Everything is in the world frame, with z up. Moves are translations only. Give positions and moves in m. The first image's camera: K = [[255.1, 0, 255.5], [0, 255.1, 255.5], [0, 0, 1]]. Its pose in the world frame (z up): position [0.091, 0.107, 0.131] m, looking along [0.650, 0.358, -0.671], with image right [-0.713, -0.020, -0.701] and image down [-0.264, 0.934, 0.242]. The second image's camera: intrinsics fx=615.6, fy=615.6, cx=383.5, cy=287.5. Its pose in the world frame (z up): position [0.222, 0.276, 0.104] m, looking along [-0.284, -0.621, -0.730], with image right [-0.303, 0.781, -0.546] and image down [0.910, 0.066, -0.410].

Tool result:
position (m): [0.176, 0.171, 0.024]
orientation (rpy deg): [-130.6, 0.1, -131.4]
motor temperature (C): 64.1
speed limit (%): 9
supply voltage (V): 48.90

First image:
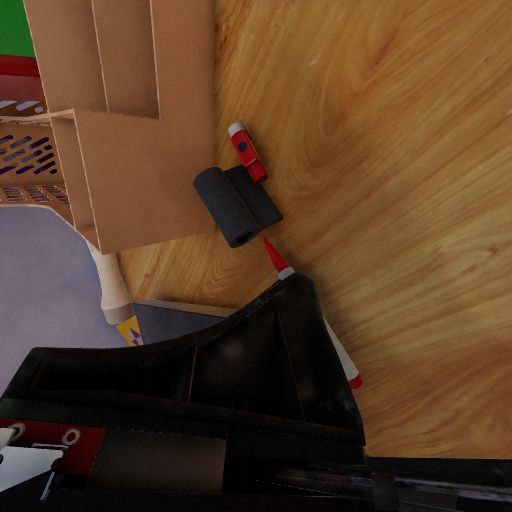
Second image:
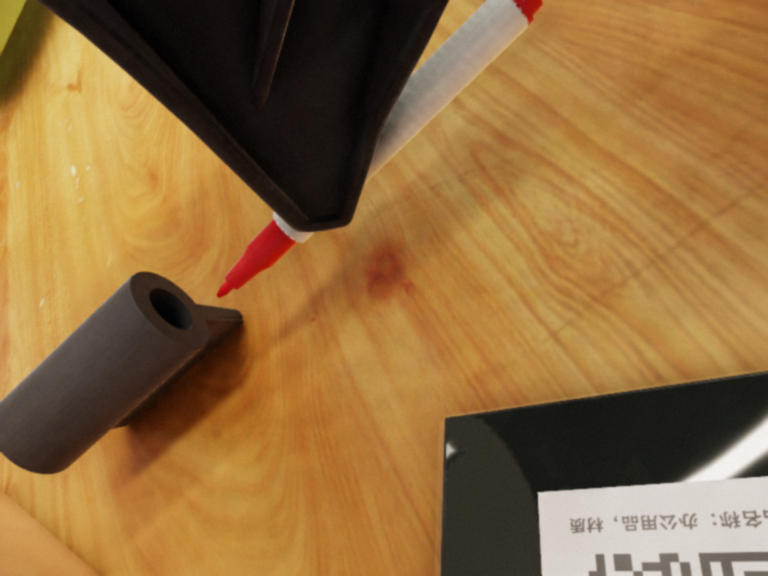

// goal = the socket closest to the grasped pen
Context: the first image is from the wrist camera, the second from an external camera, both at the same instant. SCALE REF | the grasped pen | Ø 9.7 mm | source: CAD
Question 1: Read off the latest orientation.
[-130.6, 0.1, -131.4]
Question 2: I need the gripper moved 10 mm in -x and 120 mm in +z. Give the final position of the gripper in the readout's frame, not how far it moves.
[0.166, 0.171, 0.144]
